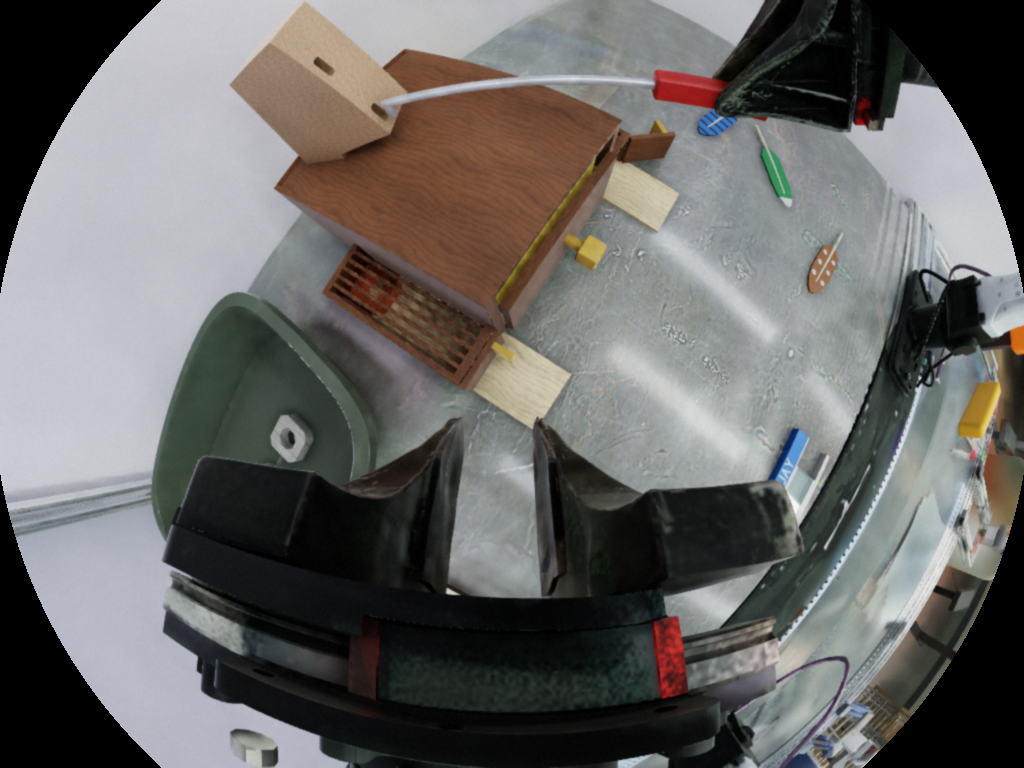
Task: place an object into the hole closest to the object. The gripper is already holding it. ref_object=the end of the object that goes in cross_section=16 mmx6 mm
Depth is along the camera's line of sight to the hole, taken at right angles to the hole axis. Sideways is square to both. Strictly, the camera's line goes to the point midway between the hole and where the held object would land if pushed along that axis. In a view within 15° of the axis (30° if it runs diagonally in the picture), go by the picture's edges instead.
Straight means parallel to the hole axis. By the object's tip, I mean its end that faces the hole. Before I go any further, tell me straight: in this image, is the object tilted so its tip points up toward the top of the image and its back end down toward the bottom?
Yes

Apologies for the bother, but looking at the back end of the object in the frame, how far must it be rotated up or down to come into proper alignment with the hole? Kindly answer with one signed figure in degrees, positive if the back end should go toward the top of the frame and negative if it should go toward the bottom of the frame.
+8.5°

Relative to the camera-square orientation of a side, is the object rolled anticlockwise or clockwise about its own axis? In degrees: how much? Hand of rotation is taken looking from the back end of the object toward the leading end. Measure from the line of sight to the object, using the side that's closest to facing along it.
anticlockwise, 34.6°

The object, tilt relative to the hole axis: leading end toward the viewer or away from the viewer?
toward

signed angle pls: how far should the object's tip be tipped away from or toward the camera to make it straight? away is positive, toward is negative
+11.5°

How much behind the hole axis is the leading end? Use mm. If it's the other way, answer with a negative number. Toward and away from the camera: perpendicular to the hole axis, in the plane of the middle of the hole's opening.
-0.1
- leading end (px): [385, 109]
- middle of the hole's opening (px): [379, 112]
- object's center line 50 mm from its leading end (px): [456, 95]
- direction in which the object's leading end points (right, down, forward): [-0.98, -0.06, 0.17]
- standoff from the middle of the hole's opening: 5.4 mm
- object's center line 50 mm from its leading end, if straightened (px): [447, 86]
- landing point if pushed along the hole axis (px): [379, 112]
